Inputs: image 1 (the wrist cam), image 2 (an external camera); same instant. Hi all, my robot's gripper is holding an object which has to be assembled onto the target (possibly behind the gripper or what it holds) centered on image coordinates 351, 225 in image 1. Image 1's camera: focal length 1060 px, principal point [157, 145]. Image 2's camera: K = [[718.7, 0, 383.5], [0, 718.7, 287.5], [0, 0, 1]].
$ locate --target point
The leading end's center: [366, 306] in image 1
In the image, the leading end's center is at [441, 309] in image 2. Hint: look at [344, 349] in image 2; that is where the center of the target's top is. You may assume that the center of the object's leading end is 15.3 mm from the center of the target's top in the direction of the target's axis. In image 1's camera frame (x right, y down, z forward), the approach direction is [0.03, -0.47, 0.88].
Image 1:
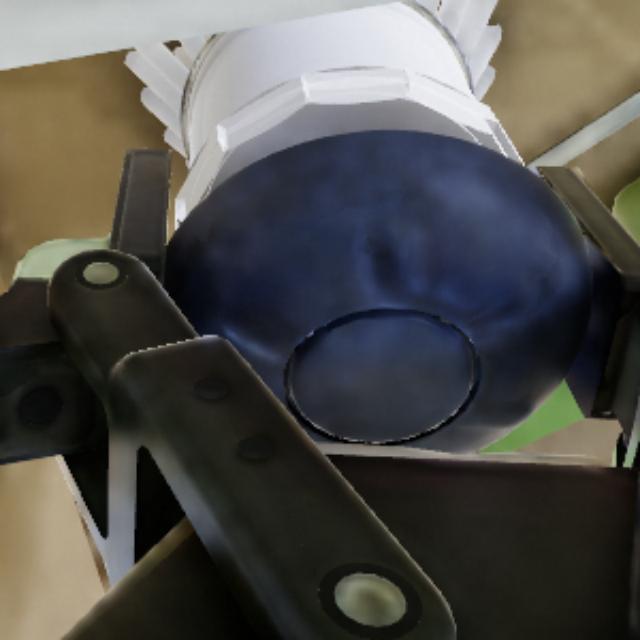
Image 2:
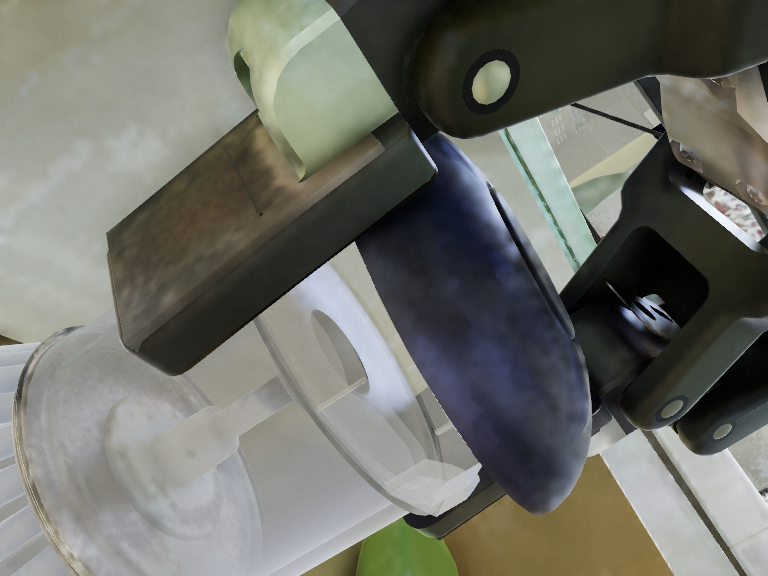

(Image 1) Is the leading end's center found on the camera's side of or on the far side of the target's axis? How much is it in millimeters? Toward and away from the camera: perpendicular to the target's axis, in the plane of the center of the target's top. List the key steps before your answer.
Image 1: leading end at [366, 306], target at [351, 225]
Image 2: leading end at [441, 309], target at [344, 349]
Let g be the gap along the axis, d the offset away from image 1's camera, and s the offset to the right in image 1
s ≈ -0.5 mm
In image 1 it looks 11.2 mm out along the axis: 0.55 g + 0.83 d = 11.2
In image 2 it looks 14.2 mm out along the axis: 0.96 g - 0.12 d + 0.25 s = 14.2
Solving: g = 15.3 mm, d = 3.3 mm
Answer: 3.3 mm to the far side
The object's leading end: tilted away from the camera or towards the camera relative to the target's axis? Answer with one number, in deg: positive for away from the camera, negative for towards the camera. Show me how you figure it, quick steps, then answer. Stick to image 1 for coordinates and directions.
If it were straight, the object would be seen about 38° from end-on
It's seen about 44° from end-on
Its tail end leans 44 - 38 = 6° away from the camera, so its leading end points towards the camera
Answer: -6
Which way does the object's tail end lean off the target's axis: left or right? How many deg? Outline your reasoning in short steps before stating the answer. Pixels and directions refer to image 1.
Leading end at [366, 306]
10 mm back along its center line: [377, 359]
If it were straight, that would be at [377, 353]
The difference has a component of 1.7 px left
At about 7.84 px/mm, that's 1.7 / 7.84 = 0.2 mm
Its tail end leans asin(0.2 / 10) = 1° that way, so its leading end points right
Answer: 1 degree left
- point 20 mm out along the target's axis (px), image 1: [370, 306]
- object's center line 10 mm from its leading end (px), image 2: [506, 276]
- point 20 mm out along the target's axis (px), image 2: [459, 273]
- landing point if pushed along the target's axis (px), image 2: [351, 367]
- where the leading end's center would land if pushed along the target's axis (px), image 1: [352, 244]
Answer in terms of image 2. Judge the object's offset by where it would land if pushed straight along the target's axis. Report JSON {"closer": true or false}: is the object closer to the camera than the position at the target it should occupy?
{"closer": true}
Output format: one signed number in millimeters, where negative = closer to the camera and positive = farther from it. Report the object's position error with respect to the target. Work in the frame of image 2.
-1.9
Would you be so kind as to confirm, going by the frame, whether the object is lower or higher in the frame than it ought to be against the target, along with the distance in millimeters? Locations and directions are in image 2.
Lower, 2.9 mm
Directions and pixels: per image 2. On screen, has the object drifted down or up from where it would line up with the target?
Down
